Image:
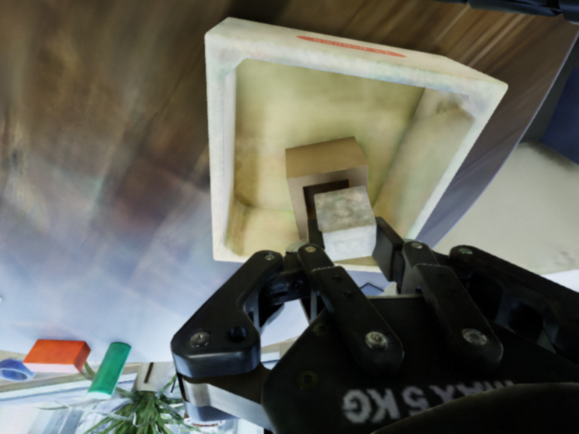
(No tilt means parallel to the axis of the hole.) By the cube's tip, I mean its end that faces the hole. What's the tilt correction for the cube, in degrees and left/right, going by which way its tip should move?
2° left

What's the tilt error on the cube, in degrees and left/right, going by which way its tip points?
2° right

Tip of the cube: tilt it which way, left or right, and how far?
2° to the left

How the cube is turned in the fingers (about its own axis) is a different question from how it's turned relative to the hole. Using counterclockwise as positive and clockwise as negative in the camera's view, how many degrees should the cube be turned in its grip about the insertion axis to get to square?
-13°

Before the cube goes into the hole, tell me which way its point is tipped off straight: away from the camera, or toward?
Toward

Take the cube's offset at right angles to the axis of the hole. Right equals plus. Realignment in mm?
-6.3 mm
